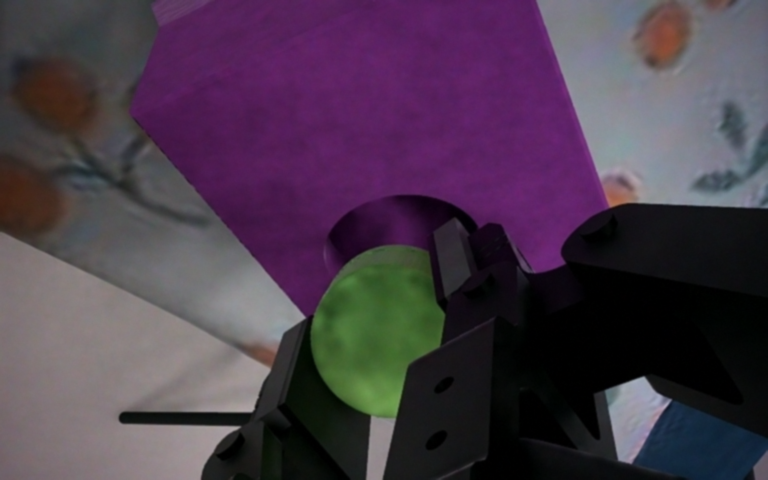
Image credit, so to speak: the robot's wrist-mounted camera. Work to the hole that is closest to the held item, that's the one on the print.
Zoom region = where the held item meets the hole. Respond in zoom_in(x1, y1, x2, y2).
zoom_in(250, 140, 550, 440)
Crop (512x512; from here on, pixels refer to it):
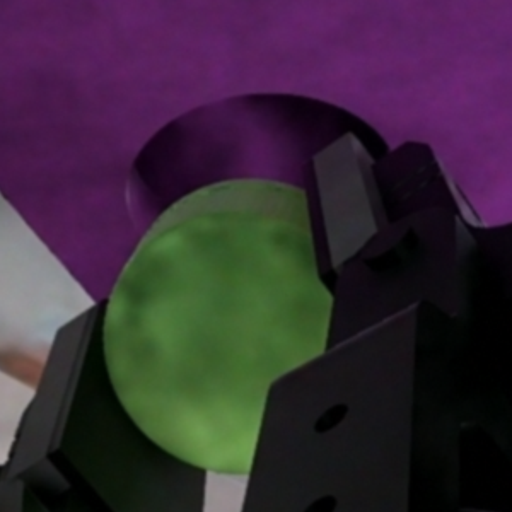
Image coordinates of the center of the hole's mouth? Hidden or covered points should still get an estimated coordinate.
(263, 196)
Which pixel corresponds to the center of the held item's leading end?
(252, 302)
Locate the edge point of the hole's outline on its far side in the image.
(267, 284)
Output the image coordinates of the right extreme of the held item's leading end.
(381, 299)
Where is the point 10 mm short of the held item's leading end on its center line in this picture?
(244, 328)
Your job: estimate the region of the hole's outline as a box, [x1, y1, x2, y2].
[126, 93, 400, 284]
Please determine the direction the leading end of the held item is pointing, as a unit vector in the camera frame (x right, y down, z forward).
[0.11, -0.19, 0.98]
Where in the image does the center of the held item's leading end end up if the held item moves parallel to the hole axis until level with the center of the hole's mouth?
(248, 221)
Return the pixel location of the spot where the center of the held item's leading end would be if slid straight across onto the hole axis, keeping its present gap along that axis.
(268, 277)
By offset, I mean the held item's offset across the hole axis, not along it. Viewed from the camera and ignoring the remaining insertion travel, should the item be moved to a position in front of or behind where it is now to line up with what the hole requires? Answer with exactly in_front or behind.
in_front
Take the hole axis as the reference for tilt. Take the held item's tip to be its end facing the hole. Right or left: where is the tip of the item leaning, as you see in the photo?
right
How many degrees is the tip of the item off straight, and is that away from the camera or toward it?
34°, away from the camera
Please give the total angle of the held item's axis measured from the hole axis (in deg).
35
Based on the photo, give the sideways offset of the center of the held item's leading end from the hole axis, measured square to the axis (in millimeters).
4.9
